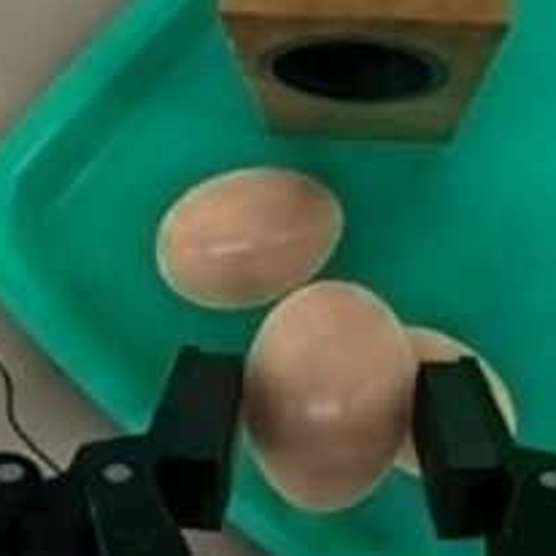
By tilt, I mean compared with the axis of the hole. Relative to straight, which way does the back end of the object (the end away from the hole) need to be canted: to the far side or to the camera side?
Camera side
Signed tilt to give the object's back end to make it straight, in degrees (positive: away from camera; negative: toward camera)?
-6°
